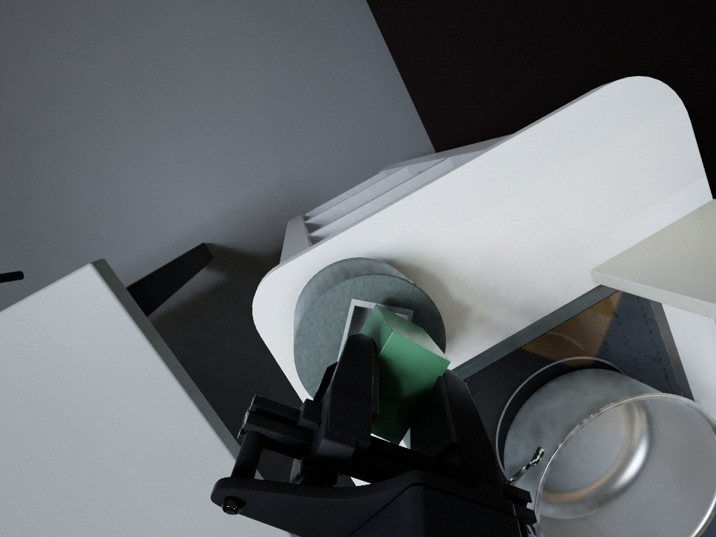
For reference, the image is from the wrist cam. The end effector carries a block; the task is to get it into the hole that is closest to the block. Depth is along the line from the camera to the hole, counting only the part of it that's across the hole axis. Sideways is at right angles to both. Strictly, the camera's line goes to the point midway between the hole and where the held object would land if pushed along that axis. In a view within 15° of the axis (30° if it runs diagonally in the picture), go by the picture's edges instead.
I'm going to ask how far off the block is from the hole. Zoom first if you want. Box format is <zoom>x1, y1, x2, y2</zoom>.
<zoom>300, 260, 460, 420</zoom>
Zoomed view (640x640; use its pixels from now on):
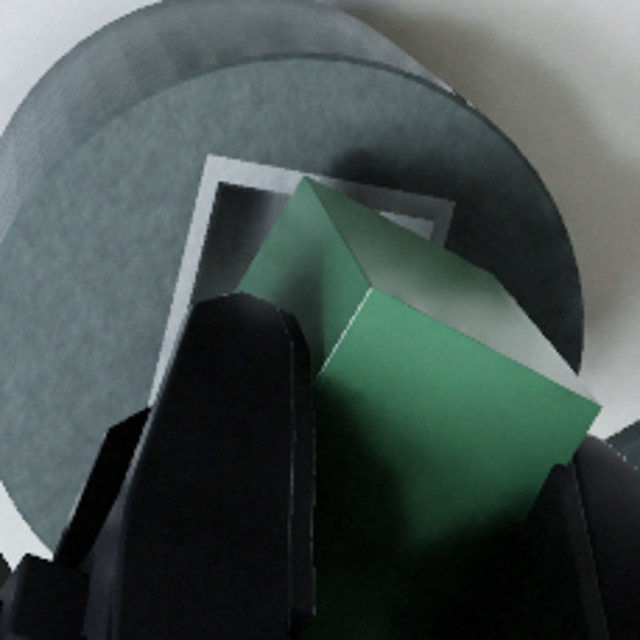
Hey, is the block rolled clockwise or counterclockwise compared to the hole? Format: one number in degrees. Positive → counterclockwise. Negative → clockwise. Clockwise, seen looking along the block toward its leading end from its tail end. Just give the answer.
-17
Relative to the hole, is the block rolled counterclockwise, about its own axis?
No
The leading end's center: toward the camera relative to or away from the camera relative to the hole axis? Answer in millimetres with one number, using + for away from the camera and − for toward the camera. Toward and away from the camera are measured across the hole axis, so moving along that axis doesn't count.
-2.1
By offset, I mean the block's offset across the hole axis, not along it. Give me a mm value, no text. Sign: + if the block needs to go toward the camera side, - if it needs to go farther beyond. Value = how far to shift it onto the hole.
-2.1
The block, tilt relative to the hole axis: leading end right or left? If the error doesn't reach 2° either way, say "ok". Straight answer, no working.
ok
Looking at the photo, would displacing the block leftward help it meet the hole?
Yes
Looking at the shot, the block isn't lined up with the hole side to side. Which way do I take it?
Left
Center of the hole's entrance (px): (288, 356)
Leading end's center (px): (314, 366)
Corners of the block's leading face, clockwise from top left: (304, 173), (494, 274), (325, 550), (134, 459)
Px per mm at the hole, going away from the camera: 7.6
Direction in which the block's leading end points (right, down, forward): [-0.12, -0.20, 0.97]
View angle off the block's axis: 25°
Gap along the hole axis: 10.2 mm
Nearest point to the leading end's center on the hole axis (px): (305, 390)
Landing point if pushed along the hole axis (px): (297, 334)
